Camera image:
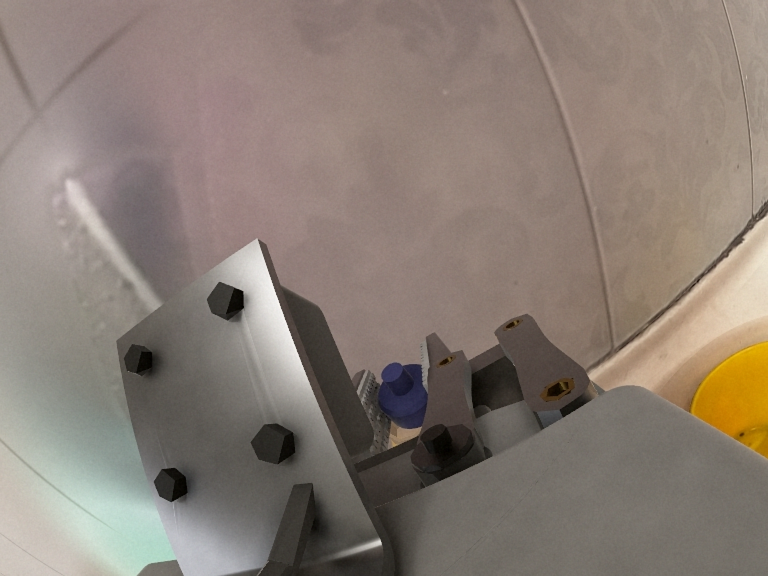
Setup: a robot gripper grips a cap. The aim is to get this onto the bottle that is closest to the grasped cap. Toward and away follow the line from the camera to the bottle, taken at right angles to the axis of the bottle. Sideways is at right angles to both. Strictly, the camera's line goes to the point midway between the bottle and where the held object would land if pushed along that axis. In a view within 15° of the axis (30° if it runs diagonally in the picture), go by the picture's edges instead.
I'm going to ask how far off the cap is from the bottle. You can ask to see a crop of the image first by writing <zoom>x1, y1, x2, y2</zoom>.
<zoom>350, 340, 500, 490</zoom>
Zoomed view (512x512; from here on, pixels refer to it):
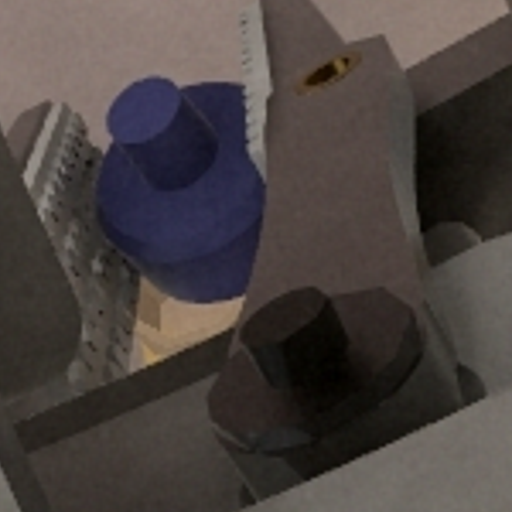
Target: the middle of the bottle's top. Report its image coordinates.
(193, 280)
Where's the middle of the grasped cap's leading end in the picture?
(226, 213)
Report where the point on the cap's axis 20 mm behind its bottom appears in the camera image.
(151, 119)
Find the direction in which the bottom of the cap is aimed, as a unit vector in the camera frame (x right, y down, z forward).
[0.47, 0.71, 0.53]
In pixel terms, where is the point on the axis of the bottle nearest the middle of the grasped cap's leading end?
(162, 243)
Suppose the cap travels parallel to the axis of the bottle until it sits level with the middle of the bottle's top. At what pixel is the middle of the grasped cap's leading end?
(254, 251)
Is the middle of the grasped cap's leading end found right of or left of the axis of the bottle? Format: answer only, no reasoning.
right
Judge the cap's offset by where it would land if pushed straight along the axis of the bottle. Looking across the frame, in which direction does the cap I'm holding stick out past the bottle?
To the right.
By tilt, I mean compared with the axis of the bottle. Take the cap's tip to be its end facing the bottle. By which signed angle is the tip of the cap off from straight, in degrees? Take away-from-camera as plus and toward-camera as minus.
+4°
